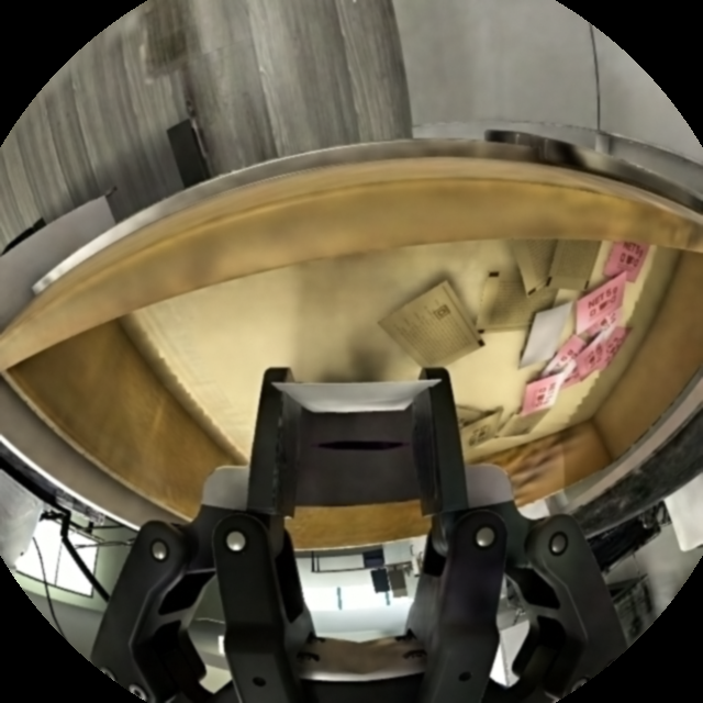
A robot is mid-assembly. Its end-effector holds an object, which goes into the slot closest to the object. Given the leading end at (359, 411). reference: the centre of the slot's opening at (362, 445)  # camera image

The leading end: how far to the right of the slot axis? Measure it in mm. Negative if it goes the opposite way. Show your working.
Leading end at (359, 411), slot at (362, 445)
Gap along the axis ≈ 10.0 mm
Pushed straight in, it lands at (354, 416)
Its miss has a component of 7.9 px left
Scale that way ≈ 2.18 px/mm
Offset = 7.9 / 2.18 = 3.6 mm
Final answer: -3.6

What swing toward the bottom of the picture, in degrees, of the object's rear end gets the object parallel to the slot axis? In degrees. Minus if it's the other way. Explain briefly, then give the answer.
Leading end at (359, 411)
50 mm back along its center line: (354, 390)
If it were straight, that would be at (405, 361)
The difference has a component of 29.2 px toward the bottom of the picture
At about 3.67 px/mm, that's 29.2 / 3.67 = 8.0 mm
Its rear end leans asin(8.0 / 50) = 9° that way, so its leading end points toward the top of the picture
Final answer: -9

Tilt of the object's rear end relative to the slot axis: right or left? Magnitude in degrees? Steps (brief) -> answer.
Leading end at (359, 411)
50 mm back along its center line: (354, 390)
If it were straight, that would be at (405, 361)
The difference has a component of 49.8 px left
At about 3.77 px/mm, that's 49.8 / 3.77 = 13.2 mm
Its rear end leans asin(13.2 / 50) = 15° that way, so its leading end points right
Final answer: 15° left

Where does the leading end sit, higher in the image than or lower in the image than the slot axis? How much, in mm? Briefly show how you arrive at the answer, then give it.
Leading end at (359, 411), slot at (362, 445)
Gap along the axis ≈ 10.0 mm
Pushed straight in, it lands at (354, 416)
Its miss has a component of 28.7 px toward the top of the picture
Scale that way ≈ 2.17 px/mm
Offset = 28.7 / 2.17 = 13.2 mm
Final answer: 13.2 mm higher

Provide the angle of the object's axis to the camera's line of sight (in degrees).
6
